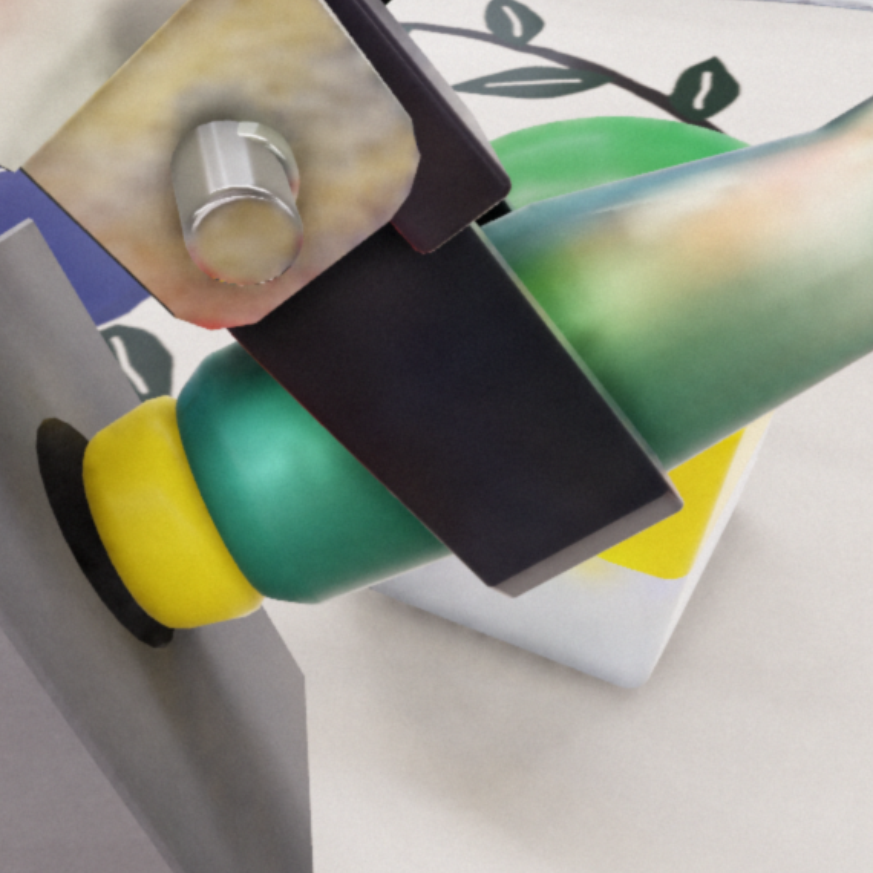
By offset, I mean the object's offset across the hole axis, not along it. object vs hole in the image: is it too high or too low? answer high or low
low

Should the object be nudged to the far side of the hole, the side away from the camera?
No

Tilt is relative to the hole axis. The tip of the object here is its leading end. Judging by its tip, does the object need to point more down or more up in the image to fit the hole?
down

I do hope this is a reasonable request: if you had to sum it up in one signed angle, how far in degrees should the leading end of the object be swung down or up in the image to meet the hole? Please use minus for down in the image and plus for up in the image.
-2.8°
